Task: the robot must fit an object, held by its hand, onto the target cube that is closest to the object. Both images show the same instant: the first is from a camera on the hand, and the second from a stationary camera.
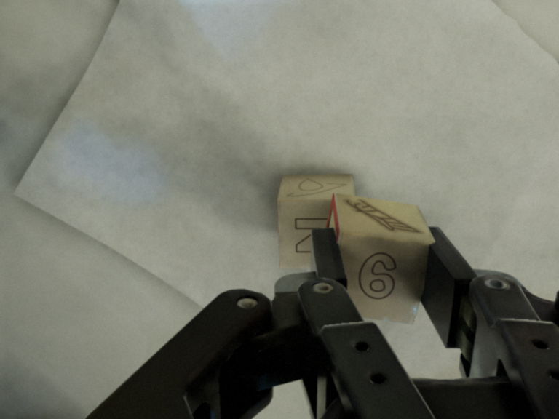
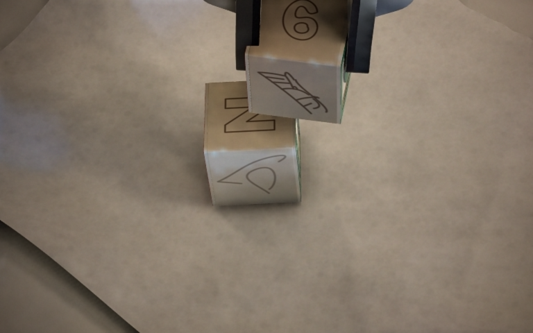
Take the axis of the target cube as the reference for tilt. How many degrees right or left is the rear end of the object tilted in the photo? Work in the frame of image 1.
2° right.
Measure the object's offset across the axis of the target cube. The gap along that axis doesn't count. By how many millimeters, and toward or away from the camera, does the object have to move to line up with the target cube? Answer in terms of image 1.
3.2 mm away from the camera.
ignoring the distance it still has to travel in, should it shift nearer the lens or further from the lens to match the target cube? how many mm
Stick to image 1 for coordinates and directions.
further from the lens, 3.2 mm
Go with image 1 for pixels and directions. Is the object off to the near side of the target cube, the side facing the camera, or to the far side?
near
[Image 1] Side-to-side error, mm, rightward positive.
18.0 mm
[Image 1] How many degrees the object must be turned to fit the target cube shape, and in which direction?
11° counterclockwise
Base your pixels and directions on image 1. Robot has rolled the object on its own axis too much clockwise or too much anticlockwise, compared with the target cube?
clockwise
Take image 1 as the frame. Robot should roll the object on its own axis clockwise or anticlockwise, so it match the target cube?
anticlockwise
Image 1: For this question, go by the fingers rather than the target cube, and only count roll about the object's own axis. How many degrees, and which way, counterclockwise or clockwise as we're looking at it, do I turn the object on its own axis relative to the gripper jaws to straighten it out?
9 degrees counterclockwise
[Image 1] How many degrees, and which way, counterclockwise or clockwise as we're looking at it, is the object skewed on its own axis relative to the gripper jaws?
9 degrees clockwise
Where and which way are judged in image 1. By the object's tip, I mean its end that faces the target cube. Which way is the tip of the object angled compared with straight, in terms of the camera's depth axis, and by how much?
Toward the camera, 2°
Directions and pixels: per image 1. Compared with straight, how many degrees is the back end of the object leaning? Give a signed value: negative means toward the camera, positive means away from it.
+2°
